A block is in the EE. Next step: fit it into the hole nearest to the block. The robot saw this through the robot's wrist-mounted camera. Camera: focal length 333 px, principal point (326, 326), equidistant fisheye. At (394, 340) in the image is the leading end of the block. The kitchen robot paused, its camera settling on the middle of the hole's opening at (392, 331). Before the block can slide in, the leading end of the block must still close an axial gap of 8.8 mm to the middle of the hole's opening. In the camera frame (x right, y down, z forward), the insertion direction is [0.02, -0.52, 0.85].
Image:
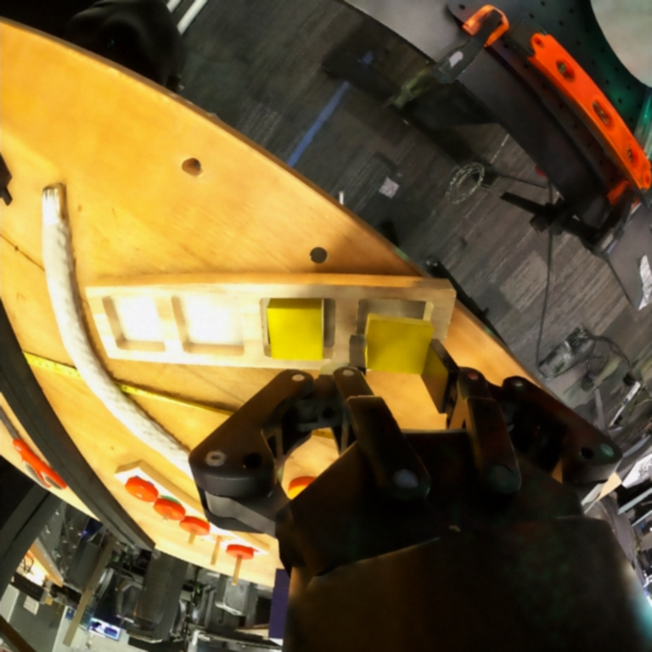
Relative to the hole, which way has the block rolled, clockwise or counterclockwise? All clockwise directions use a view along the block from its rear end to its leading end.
Clockwise

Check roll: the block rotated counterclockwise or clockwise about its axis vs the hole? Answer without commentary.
Clockwise

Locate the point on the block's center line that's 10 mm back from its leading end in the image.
(397, 348)

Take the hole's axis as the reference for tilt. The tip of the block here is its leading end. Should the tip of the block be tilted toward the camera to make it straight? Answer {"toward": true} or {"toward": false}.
{"toward": true}

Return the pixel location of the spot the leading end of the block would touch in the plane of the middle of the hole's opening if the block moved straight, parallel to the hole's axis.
(391, 331)

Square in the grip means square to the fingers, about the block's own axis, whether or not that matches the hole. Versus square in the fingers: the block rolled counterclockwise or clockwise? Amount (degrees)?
4 degrees clockwise

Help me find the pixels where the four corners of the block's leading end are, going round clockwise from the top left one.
(367, 312), (429, 320), (418, 366), (359, 360)

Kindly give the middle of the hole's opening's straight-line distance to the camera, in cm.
17.9 cm

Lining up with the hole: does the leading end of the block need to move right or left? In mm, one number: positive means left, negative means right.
0

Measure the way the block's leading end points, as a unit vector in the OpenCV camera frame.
[0.04, -0.34, 0.94]
